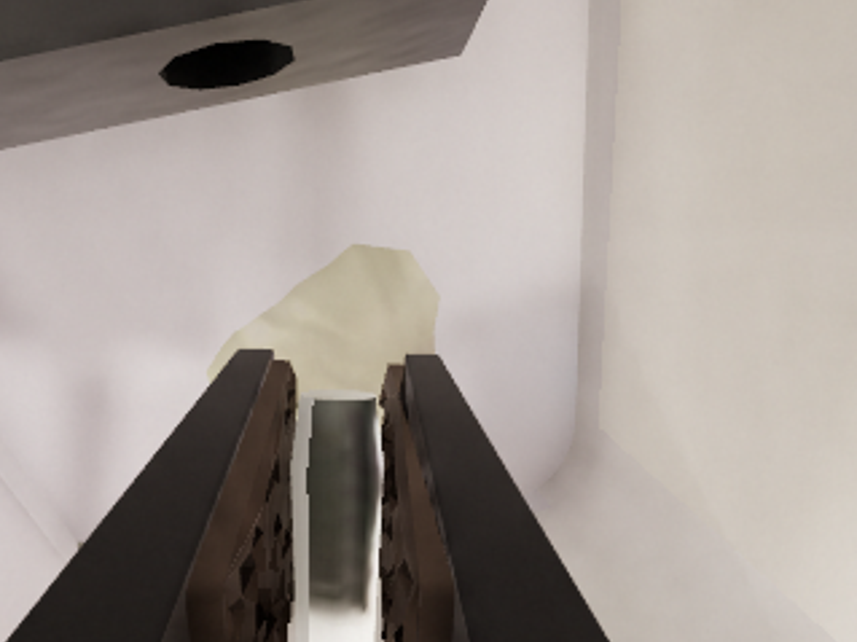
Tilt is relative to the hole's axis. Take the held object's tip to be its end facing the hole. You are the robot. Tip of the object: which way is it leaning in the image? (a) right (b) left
a
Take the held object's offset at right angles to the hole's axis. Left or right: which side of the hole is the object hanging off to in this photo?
right
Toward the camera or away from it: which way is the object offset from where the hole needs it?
Away
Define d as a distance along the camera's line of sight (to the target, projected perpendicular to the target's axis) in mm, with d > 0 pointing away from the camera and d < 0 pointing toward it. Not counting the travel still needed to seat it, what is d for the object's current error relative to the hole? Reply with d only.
1.7
